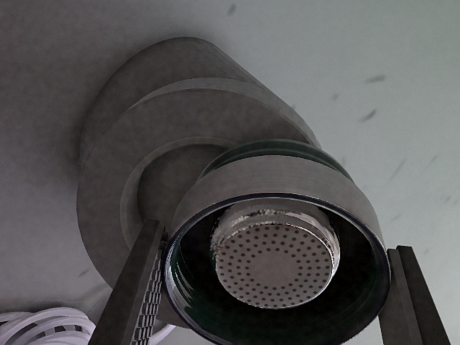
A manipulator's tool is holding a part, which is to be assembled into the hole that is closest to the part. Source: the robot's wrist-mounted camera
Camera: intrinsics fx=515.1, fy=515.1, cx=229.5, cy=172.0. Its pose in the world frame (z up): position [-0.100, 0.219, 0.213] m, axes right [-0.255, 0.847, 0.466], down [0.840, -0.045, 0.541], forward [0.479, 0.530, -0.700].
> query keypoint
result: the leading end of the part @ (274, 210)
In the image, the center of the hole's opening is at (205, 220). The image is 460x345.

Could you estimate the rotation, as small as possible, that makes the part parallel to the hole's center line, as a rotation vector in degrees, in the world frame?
[4, -12, -8]
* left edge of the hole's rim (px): (126, 209)
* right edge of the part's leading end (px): (356, 220)
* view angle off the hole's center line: 25°
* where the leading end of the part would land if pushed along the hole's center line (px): (273, 200)
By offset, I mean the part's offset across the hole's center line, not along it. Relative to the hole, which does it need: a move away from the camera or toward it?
away
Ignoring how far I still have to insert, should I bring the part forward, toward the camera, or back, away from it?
I should bring it back.
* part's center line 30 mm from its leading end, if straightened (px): (275, 248)
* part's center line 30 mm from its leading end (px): (273, 269)
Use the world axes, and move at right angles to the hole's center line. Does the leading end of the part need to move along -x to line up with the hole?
no
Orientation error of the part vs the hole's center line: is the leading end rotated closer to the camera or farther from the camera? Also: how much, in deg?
closer, 14°
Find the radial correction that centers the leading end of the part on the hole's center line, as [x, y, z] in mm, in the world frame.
[15.7, -19.9, -11.1]
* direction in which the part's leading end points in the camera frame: [0.08, -0.55, 0.83]
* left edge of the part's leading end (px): (192, 199)
